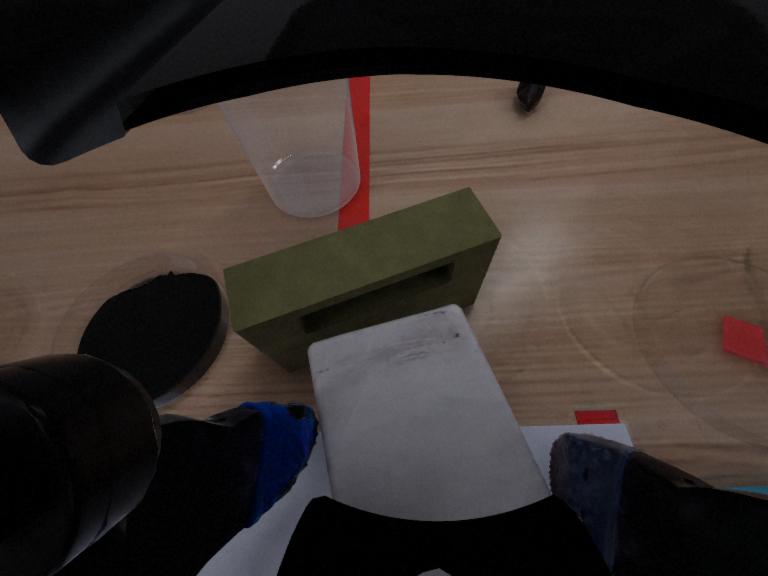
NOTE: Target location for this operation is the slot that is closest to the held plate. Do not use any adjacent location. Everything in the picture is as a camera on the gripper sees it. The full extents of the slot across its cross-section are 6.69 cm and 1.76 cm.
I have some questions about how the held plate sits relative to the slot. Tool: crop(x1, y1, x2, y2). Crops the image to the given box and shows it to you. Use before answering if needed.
crop(140, 176, 540, 576)
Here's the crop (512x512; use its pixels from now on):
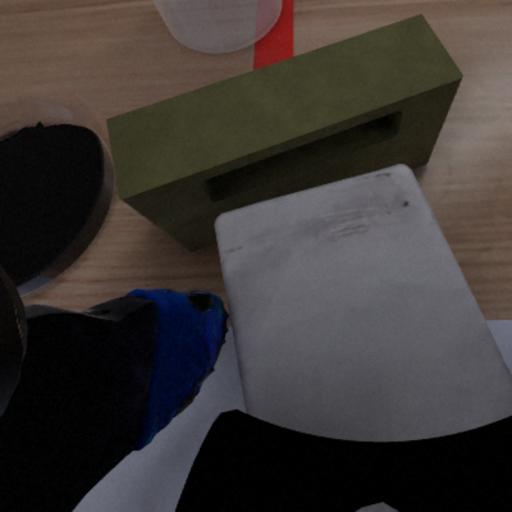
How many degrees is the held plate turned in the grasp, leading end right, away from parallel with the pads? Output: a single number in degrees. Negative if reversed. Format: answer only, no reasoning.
-23
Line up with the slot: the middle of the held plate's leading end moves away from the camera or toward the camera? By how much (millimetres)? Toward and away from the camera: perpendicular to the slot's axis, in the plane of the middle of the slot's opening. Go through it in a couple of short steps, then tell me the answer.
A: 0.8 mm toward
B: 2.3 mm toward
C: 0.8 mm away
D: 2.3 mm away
Leading end at [313, 194], slot at [305, 157]
Gap along the axis ≈ 11.8 mm
Pushed straight in, it lands at [301, 162]
Its miss has a component of 3.0 px away from the camera
Scale that way ≈ 1.32 px/mm
Offset = 3.0 / 1.32 = 2.3 mm
Answer: B
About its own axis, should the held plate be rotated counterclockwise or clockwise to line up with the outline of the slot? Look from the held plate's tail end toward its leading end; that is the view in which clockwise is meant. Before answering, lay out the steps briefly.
Across its leading end, its midline runs from [218, 220] to [404, 169]
Matched to the slot, that would run from [219, 222] to [404, 166]
So it's rolled about 3° clockwise
Answer: Counterclockwise
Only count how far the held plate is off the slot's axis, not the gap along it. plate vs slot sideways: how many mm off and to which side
2.0 mm, left
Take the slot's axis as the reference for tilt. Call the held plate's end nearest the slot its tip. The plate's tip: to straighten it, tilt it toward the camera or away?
Toward, by 6°.
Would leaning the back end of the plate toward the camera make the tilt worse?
Yes
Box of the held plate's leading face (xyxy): [213, 158, 407, 228]
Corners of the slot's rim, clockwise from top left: [197, 182], [403, 108], [397, 135], [213, 203]
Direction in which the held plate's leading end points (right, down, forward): [-0.27, -0.79, 0.55]
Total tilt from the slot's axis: 7°
